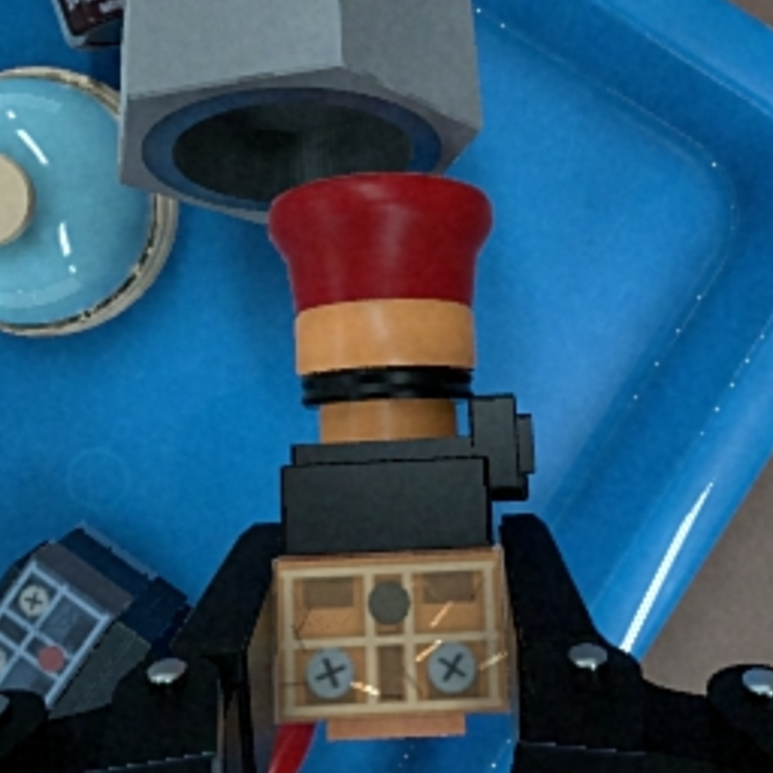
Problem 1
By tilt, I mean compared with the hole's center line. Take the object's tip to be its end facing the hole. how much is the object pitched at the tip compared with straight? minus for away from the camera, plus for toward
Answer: +6.5°
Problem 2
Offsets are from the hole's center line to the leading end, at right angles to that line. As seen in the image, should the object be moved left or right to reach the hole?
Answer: Left
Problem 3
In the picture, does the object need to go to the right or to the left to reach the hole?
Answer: It needs to go to the left.
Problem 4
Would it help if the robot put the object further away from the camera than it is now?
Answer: Yes
